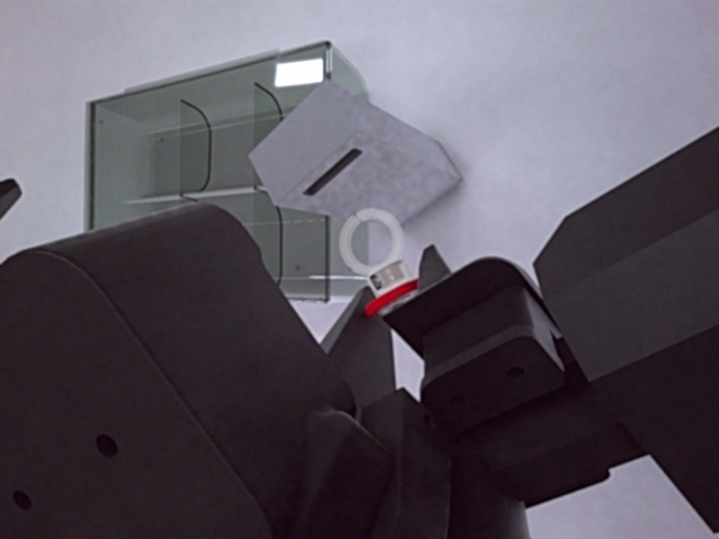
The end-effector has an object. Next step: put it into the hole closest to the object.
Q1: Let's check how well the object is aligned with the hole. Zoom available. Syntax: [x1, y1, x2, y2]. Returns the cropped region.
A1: [230, 80, 510, 360]
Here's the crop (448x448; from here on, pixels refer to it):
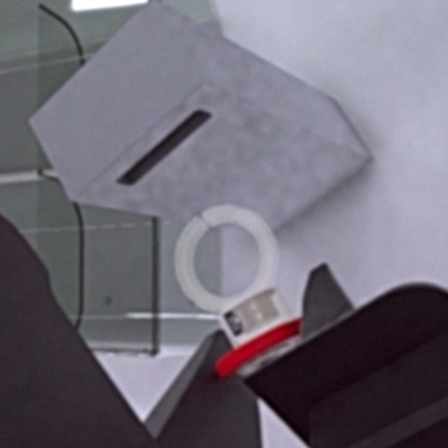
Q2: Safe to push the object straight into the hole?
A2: Not yet. Swing the object's tail end 5 degrees closer to the camera, pivoting on its leading end. Twist it 6 degrees counterclockwise, as seen from its tail end. Then push it straight in.
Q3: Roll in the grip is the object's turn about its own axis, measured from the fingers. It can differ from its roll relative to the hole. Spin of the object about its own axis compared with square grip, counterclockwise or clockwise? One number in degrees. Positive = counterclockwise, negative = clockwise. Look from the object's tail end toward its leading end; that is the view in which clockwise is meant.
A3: -5
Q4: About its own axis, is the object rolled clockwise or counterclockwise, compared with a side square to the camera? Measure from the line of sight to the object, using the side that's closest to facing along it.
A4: counterclockwise
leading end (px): (201, 214)
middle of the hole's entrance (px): (163, 149)
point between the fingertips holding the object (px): (277, 318)
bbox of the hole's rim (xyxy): [112, 107, 214, 186]
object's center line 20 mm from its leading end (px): (245, 294)
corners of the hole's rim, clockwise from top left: (112, 182), (197, 107), (214, 114), (131, 186)
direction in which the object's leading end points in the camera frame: [-0.47, -0.86, 0.20]
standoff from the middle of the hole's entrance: 18.0 mm
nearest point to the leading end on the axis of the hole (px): (201, 214)
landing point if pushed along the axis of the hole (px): (163, 148)
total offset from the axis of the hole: 0.0 mm
